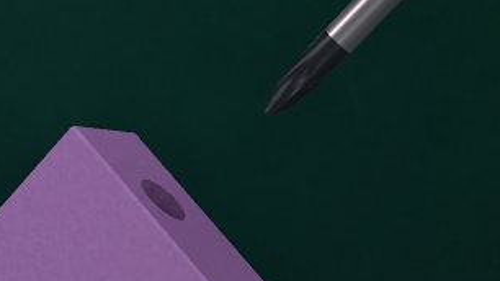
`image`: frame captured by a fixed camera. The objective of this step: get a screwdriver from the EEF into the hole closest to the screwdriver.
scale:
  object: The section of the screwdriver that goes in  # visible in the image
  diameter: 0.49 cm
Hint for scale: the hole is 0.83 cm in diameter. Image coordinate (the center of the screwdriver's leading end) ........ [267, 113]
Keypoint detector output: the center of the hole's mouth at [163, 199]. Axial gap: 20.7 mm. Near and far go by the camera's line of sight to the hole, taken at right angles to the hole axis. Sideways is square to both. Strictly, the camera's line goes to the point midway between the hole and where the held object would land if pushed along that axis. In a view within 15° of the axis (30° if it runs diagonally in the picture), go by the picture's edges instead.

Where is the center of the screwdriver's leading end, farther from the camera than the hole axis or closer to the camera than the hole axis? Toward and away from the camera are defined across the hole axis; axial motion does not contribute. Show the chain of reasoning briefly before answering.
Leading end at [267, 113], hole at [163, 199]
Gap along the axis ≈ 20.7 mm
Pushed straight in, it lands at [172, 217]
Its miss has a component of 7.5 px closer to the camera
Scale that way ≈ 2.19 px/mm
Offset = 7.5 / 2.19 = 3.4 mm
Answer: closer
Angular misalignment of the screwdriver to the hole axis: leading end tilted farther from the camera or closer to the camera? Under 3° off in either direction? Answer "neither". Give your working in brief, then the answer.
If it were straight, the screwdriver would be seen about 75° from end-on
It's seen about 82° from end-on
Its back end leans 82 - 75 = 7° farther from the camera, so its leading end points closer to the camera
Answer: closer
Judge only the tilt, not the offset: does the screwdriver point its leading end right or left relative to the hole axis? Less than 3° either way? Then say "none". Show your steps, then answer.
Leading end at [267, 113]
10 mm back along its center line: [317, 62]
If it were straight, that would be at [314, 61]
The difference has a component of 2.6 px right
At about 7.25 px/mm, that's 2.6 / 7.25 = 0.4 mm
Its back end leans asin(0.4 / 10) = 2° that way, so its leading end points left
Answer: none
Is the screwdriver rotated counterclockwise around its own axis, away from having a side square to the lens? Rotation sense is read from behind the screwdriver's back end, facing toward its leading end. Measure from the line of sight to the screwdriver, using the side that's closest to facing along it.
no
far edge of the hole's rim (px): [169, 193]
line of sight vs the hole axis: 72°
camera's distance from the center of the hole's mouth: 35.6 cm
